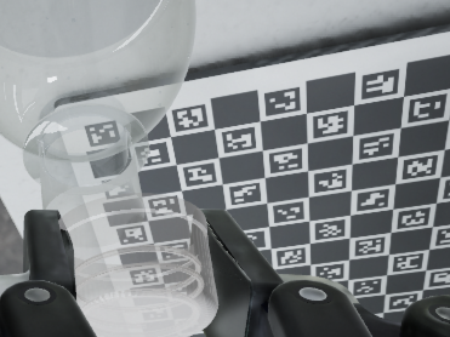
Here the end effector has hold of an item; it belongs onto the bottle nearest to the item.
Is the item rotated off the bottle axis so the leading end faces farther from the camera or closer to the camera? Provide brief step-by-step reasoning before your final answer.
If it were straight, the item would be seen about 52° from end-on
It's seen about 63° from end-on
Its rear end leans 63 - 52 = 11° farther from the camera, so its leading end points closer to the camera
Answer: closer

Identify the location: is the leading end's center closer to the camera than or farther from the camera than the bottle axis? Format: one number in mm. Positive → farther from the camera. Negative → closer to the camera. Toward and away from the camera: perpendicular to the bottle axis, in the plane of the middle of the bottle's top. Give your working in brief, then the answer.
Leading end at [128, 231], bottle at [86, 158]
Gap along the axis ≈ 34.2 mm
Pushed straight on, it lands at [110, 116]
Its miss has a component of 38.1 px closer to the camera
Scale that way ≈ 2.92 px/mm
Offset = 38.1 / 2.92 = 13.0 mm
Answer: -13.0

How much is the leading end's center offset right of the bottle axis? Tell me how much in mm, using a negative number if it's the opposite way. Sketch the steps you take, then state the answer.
Leading end at [128, 231], bottle at [86, 158]
Gap along the axis ≈ 34.2 mm
Pushed straight on, it lands at [110, 116]
Its miss has a component of 29.5 px right
Scale that way ≈ 4.21 px/mm
Offset = 29.5 / 4.21 = 7.0 mm
Answer: +7.0
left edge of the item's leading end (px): [53, 238]
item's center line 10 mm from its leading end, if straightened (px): [135, 271]
